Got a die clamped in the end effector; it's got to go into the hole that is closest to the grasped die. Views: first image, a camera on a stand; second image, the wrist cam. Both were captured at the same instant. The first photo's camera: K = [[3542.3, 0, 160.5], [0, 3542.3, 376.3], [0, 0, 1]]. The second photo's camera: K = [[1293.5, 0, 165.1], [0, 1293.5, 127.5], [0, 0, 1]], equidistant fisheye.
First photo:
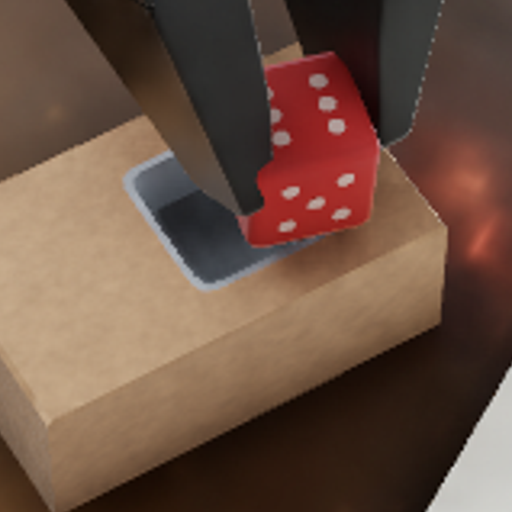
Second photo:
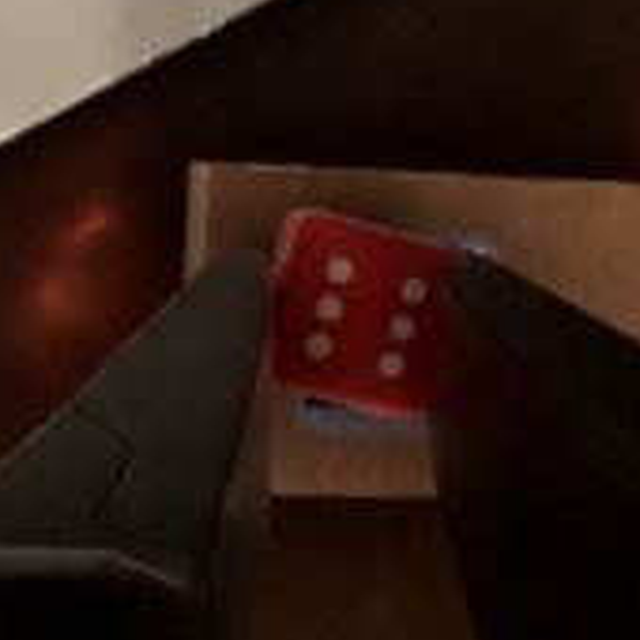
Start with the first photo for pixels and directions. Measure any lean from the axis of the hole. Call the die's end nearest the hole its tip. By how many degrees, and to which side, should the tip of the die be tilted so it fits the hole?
3° to the right
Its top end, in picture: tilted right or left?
right
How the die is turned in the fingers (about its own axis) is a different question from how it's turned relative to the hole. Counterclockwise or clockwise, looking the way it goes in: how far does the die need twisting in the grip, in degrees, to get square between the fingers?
counterclockwise, 17 degrees
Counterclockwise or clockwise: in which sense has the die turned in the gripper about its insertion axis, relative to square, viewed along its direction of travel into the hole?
Clockwise
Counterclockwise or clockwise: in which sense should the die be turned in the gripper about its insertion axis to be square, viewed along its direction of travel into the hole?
Counterclockwise
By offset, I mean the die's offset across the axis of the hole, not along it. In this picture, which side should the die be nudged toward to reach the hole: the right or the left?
It should be nudged toward the left.
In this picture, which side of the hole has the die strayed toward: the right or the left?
It has strayed toward the right.
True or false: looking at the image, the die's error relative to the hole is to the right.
True
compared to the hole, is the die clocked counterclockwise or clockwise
clockwise
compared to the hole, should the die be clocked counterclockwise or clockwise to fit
counterclockwise
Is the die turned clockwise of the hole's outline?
Yes.
